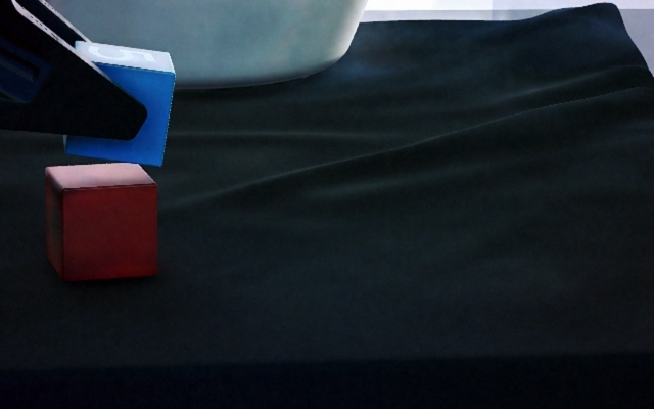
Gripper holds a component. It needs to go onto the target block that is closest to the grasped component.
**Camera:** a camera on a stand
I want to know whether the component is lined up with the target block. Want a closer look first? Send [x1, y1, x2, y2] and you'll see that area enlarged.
[0, 20, 250, 270]
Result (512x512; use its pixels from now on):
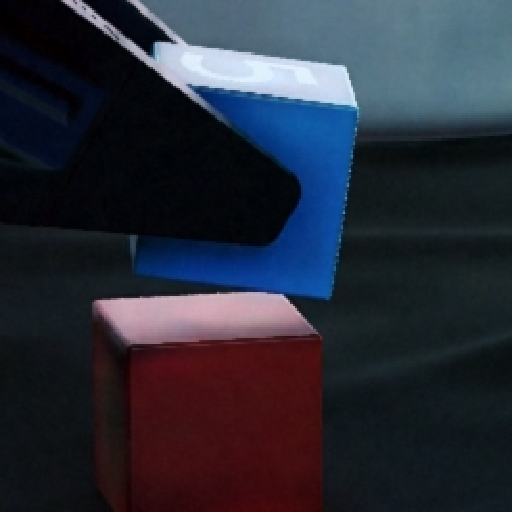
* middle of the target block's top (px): (205, 316)
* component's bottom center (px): (227, 264)
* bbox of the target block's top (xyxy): [90, 287, 324, 346]
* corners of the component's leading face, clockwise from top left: (127, 228), (318, 252), (331, 302), (131, 277)
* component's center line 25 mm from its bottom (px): (250, 104)
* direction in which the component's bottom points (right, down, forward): [-0.16, 0.95, 0.25]
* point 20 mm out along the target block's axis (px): (205, 188)
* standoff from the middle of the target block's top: 9.0 mm
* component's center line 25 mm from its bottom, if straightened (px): (227, 102)
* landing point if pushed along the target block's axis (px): (227, 322)
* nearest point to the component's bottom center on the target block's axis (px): (205, 259)
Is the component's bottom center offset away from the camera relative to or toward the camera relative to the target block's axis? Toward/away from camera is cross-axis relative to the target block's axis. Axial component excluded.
toward
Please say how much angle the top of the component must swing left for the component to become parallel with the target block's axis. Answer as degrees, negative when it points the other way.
8
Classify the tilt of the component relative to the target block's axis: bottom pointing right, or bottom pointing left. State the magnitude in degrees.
left, 8 deg
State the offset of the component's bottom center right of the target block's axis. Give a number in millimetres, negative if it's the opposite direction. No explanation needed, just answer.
3.3
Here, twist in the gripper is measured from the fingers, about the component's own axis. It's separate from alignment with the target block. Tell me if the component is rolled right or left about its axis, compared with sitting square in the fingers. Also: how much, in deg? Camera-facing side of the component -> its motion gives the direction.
left, 2 deg
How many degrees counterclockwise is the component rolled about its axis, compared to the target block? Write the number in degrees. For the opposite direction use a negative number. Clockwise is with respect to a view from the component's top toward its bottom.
-9
